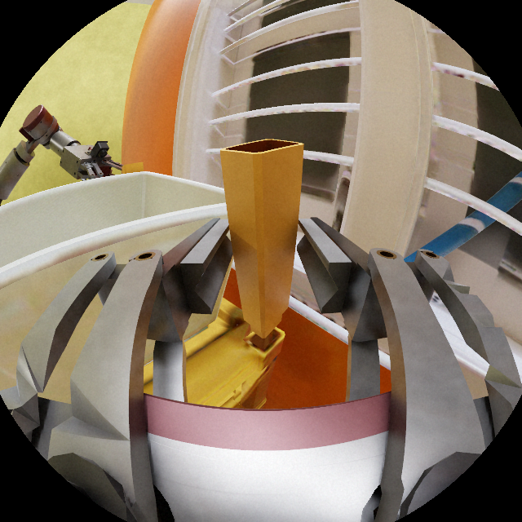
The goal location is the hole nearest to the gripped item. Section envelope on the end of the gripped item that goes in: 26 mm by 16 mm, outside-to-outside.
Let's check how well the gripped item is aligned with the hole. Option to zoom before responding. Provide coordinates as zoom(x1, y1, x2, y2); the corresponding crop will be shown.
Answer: zoom(200, 220, 370, 390)
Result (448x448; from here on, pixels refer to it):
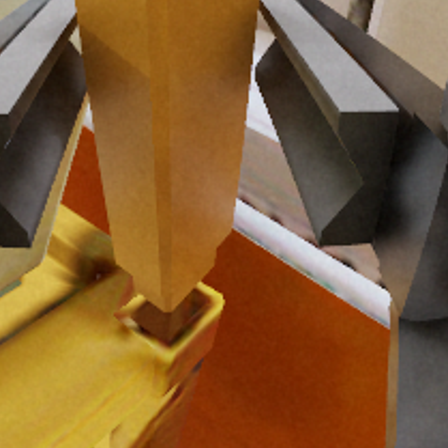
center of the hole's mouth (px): [169, 307]
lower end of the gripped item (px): [175, 274]
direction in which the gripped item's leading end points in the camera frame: [0.02, 0.74, 0.67]
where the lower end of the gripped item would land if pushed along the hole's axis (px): [169, 306]
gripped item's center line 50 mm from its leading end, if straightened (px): [195, 146]
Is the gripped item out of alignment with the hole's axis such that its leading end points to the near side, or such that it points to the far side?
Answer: far side
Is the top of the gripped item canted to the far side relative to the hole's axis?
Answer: no
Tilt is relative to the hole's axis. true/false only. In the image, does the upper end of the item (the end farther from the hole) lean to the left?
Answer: true
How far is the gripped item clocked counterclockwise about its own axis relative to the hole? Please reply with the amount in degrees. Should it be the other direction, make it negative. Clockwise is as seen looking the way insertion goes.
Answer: -1.1
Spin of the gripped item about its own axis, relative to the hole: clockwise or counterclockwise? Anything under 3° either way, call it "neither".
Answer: neither
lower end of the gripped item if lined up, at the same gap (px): [174, 275]
